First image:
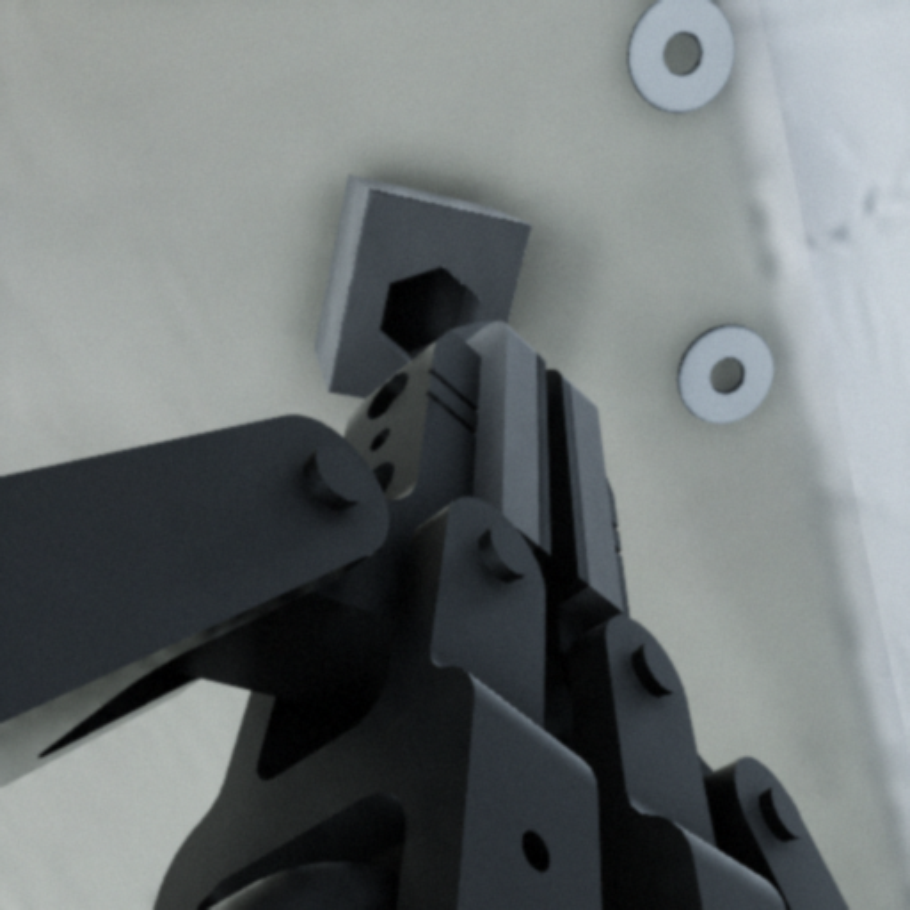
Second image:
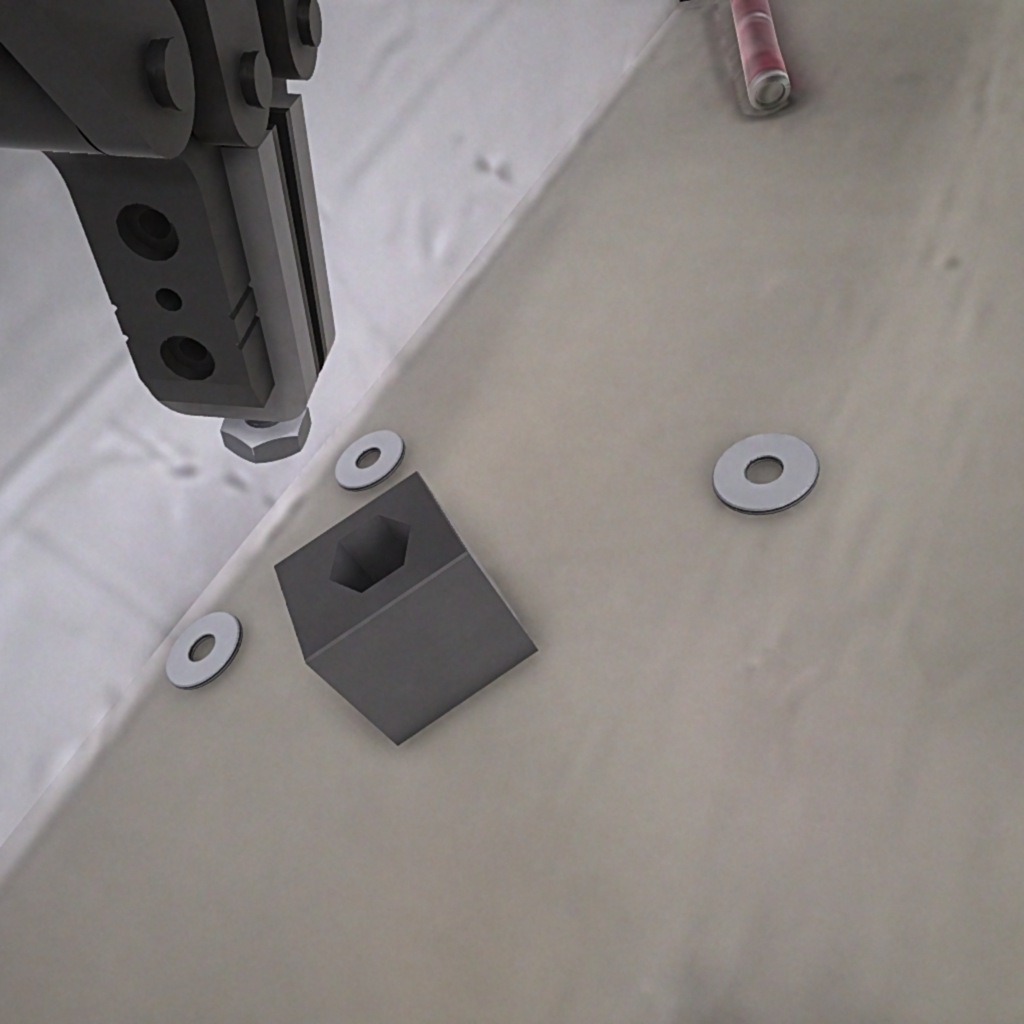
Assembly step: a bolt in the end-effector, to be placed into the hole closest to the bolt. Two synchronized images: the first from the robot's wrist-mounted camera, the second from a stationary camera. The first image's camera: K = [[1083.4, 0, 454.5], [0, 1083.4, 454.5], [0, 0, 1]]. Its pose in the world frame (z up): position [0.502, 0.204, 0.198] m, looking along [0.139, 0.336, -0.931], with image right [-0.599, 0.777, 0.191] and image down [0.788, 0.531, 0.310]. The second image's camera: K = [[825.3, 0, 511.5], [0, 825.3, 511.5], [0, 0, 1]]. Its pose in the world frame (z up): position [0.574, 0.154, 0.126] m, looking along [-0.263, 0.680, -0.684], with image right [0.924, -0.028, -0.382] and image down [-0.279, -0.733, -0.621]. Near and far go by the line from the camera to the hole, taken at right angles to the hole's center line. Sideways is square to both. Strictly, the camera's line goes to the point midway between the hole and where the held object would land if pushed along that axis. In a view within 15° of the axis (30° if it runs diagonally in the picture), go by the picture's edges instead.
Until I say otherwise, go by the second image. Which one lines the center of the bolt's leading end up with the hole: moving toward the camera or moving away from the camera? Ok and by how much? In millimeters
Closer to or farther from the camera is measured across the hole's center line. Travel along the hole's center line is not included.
Toward, 2 mm
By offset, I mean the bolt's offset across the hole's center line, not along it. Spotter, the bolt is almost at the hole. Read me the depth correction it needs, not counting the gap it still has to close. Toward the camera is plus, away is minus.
+2 mm
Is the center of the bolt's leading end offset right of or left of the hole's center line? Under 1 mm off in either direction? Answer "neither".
neither
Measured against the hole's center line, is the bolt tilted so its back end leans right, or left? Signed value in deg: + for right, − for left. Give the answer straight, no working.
21
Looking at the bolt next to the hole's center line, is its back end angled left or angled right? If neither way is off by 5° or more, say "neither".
Right
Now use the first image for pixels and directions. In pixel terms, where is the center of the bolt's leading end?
(483, 359)
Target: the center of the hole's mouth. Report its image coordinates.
(431, 319)
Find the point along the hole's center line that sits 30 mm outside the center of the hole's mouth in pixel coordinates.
(470, 363)
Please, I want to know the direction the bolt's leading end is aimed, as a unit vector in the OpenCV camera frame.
[0.04, -0.62, 0.78]
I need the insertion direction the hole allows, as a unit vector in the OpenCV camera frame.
[-0.19, -0.31, 0.93]
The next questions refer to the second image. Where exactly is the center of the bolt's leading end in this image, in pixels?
(269, 437)
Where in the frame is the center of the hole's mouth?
(370, 552)
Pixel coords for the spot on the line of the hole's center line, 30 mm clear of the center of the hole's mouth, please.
(270, 435)
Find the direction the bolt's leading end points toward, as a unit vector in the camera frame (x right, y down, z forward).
[-0.02, 0.71, 0.71]
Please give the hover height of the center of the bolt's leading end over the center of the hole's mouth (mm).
29 mm
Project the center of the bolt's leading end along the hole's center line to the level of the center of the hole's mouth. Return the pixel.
(364, 548)
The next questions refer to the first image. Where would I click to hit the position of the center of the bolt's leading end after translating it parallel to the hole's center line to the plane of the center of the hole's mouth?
(444, 318)
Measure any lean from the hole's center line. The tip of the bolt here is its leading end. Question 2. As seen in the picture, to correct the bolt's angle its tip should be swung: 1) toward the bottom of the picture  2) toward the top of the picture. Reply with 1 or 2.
1
